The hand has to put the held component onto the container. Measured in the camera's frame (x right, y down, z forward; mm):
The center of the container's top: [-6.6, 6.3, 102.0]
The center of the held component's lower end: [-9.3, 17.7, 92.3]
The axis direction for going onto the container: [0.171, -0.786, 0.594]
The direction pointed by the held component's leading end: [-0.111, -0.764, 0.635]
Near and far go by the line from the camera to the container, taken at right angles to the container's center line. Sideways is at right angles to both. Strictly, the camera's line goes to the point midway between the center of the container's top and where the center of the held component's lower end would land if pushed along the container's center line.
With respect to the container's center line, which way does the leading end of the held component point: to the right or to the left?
left
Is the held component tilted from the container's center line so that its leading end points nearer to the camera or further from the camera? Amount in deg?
further, 6°
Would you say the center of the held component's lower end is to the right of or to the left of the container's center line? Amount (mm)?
left, 0.3 mm
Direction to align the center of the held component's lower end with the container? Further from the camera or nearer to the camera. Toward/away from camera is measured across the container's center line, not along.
further
